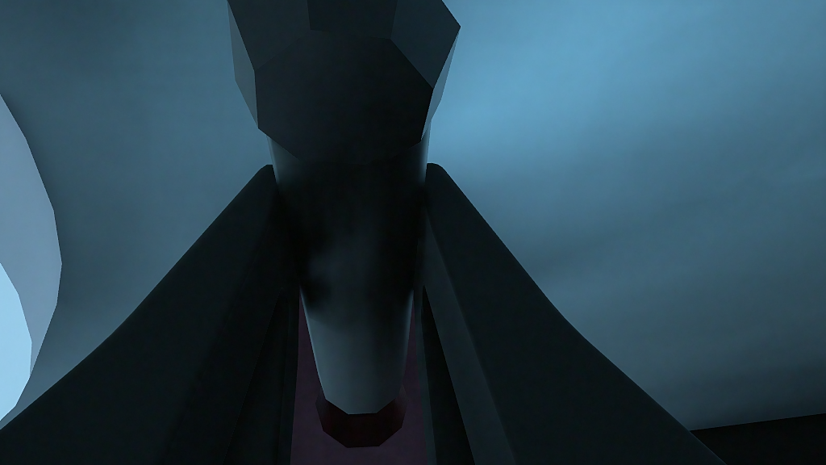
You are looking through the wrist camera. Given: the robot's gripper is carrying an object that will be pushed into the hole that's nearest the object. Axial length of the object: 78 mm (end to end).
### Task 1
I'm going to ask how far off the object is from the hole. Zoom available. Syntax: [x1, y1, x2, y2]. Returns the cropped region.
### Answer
[190, 25, 630, 465]
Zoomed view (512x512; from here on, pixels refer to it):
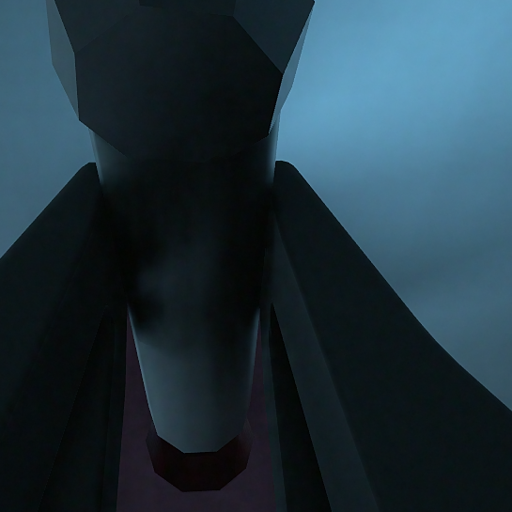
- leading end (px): (199, 404)
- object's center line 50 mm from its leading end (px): (193, 196)
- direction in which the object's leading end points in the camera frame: [-0.06, 0.60, 0.80]
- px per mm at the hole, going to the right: 5.3

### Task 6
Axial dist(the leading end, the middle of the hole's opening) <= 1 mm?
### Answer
no
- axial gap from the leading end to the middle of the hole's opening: 23.8 mm
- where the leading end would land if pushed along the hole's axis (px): (199, 455)

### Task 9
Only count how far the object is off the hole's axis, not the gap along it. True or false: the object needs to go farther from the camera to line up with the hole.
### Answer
True

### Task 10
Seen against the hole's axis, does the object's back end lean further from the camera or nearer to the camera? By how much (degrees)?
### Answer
0°

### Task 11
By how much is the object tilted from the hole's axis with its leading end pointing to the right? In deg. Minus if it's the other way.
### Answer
1

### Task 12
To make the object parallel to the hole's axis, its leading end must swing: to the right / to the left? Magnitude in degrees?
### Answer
left, 1°
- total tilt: 1°
